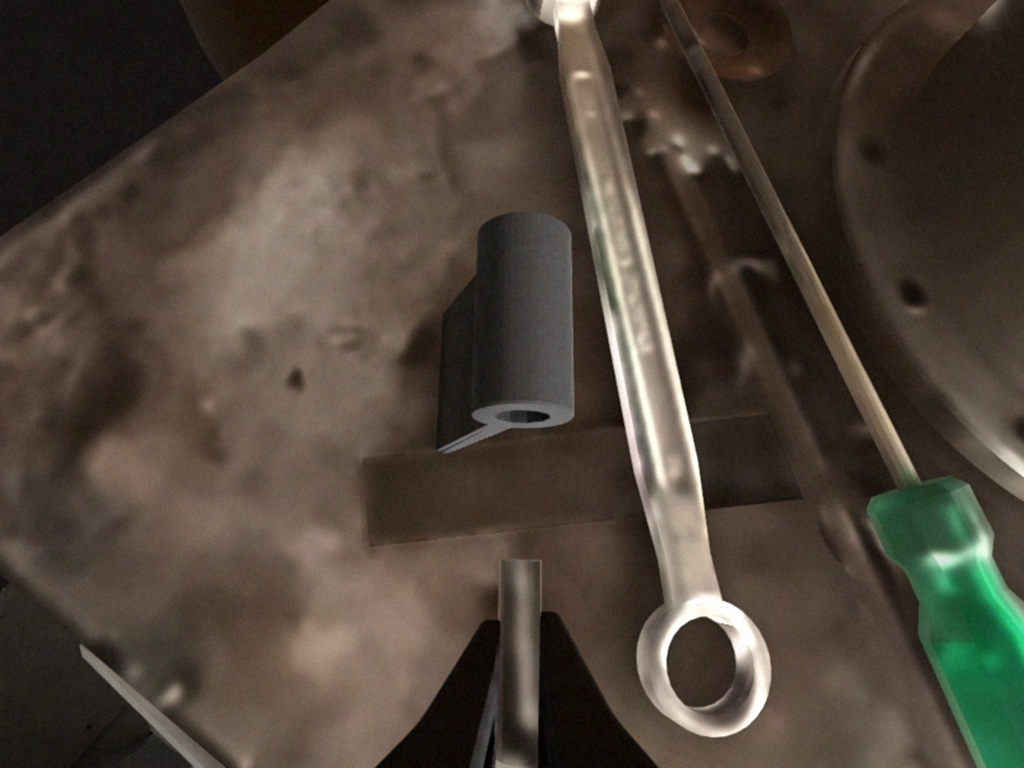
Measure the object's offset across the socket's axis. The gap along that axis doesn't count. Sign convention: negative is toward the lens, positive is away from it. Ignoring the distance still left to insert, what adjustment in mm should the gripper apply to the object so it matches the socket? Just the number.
2
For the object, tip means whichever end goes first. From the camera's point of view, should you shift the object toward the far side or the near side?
The far side
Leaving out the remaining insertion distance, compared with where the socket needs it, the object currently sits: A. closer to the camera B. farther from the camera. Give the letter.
A
